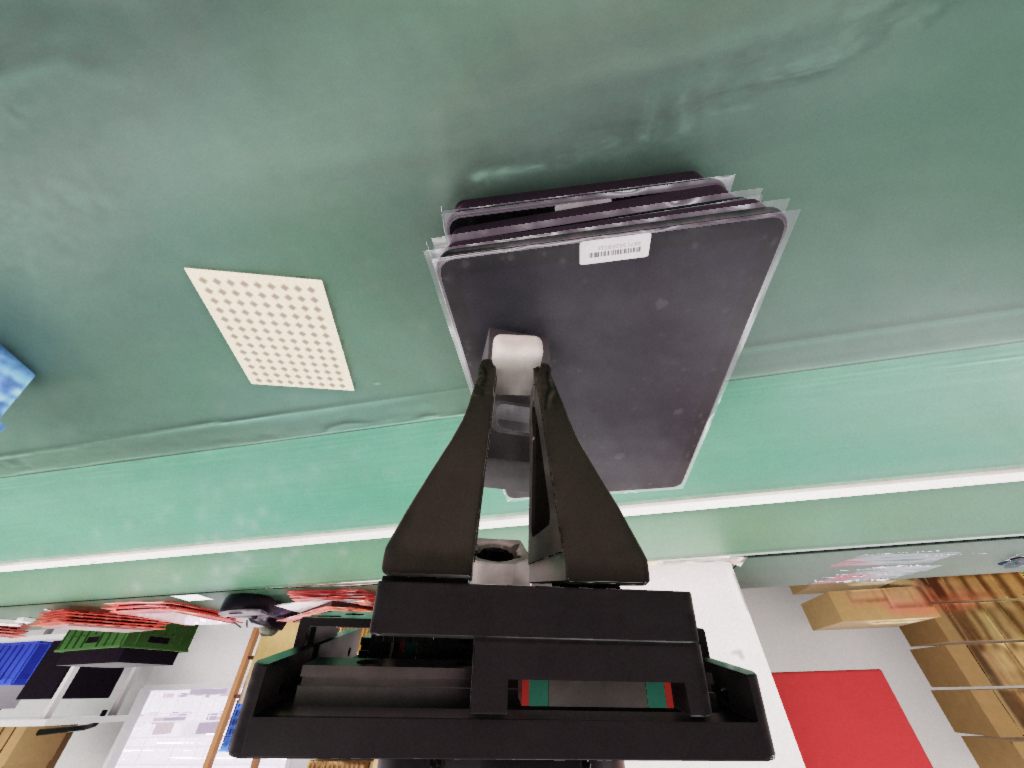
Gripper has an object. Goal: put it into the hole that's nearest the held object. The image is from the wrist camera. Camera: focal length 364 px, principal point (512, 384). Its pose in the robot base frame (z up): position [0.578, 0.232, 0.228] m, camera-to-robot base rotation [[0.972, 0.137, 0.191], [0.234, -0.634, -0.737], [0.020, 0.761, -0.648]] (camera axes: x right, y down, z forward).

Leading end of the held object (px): (511, 388)
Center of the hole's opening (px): (520, 418)
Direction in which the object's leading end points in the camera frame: [-0.10, 0.66, 0.75]
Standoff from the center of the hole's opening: 16.1 mm
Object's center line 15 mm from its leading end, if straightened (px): (521, 363)
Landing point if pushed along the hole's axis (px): (503, 411)

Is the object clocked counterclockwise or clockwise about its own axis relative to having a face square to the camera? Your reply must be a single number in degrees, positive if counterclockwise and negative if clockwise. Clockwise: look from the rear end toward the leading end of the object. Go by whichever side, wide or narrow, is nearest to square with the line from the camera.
8

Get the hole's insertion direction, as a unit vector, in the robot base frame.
[0.00, -1.00, 0.00]

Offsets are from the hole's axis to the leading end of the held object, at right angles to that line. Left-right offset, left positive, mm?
8.2 mm

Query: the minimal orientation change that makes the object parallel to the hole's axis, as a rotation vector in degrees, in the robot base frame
[1, 0, -8]

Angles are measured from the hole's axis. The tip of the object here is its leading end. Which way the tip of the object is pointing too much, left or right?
It points too much to the right.

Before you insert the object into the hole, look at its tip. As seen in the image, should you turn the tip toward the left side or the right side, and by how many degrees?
The left side, 8 degrees

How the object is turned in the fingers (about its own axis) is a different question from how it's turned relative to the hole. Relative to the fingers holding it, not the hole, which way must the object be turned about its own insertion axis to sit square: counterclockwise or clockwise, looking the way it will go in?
Clockwise

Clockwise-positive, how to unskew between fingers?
+3°

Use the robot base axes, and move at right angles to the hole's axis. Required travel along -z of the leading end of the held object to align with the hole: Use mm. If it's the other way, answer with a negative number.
-2.8

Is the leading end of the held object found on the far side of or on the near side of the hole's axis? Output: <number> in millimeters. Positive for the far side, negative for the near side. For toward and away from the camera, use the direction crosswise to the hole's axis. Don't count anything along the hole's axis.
0.1
